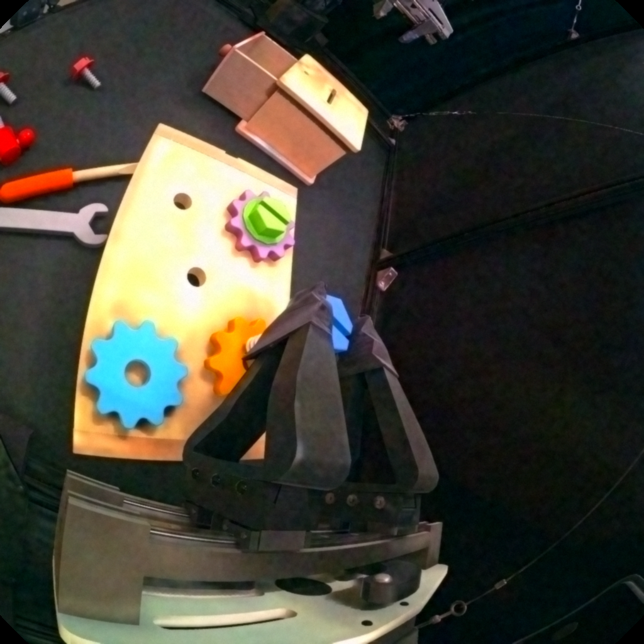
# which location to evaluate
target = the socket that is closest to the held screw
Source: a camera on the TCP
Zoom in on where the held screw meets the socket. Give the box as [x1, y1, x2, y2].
[200, 300, 300, 400]
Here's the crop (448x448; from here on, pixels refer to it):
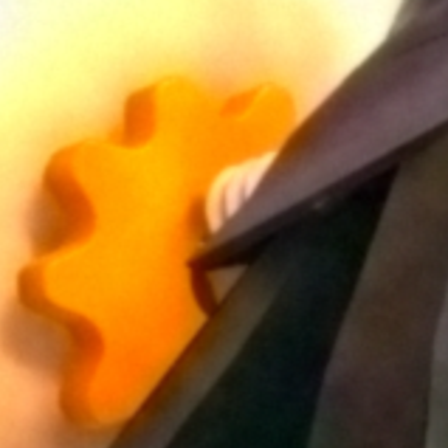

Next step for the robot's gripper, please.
Swing the held screw's back end 3° toward the bottom of the picture and 7° toward the viewer, pivoting on its leading end. Move the held screw 8.4 mm toward the bottom of the picture. Then guide it straight in.
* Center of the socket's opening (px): [237, 277]
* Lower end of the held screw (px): [235, 210]
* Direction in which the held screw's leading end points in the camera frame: [-0.75, 0.25, 0.61]
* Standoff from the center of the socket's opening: 3.7 mm
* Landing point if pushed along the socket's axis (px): [220, 213]
